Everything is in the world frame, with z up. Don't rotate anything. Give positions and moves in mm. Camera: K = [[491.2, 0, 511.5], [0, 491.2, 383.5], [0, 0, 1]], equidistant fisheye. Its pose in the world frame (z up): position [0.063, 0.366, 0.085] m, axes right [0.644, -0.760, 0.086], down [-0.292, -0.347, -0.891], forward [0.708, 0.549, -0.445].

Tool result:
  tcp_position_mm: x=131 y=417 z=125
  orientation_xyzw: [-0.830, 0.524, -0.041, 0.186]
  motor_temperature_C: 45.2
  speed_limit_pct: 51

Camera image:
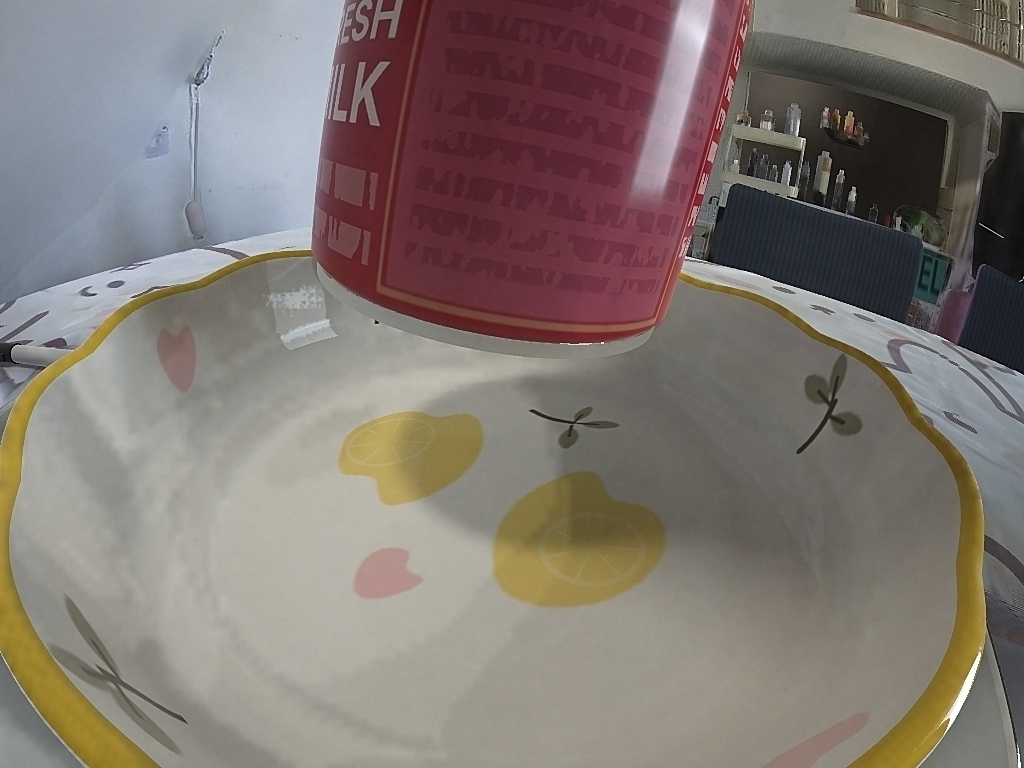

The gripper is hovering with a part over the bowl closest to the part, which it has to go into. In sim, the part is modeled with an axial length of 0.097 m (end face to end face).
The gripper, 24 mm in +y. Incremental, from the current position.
x=0 y=24 z=0

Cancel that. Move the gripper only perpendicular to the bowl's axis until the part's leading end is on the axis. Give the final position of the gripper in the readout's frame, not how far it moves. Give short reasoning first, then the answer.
Now at x=131 y=417 z=125
Move by x=-9 y=-12 z=0
x: 131 - 9 = 122
y: 417 - 12 = 405
z: 125 + 0 = 125
=> x=122 y=405 z=125
